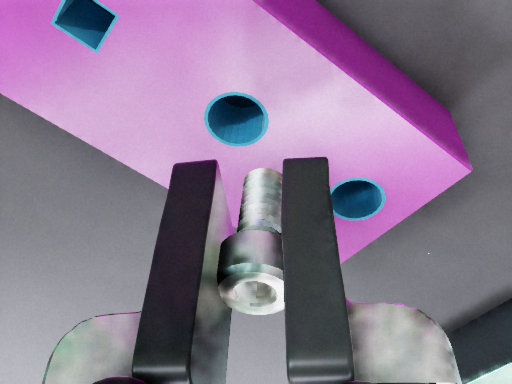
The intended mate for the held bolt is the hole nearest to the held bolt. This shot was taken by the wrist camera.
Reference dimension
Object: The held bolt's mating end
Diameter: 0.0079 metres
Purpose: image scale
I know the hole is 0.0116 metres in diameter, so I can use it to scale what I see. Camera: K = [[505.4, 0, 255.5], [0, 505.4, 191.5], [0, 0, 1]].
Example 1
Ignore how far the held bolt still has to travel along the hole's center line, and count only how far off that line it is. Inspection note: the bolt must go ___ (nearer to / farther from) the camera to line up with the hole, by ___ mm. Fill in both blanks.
Nearer to, 1.6 mm
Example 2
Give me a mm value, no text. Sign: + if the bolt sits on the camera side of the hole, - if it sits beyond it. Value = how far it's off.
-1.6
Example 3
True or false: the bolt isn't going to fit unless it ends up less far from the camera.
True
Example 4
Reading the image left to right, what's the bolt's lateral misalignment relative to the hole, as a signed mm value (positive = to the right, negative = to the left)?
+7.0 mm
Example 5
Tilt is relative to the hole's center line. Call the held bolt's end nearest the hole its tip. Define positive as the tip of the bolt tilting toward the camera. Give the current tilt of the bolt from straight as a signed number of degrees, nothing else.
4
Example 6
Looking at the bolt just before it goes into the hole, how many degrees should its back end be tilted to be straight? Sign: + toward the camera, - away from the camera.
+4°
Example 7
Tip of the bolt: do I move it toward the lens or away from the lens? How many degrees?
Away from the lens, 4°
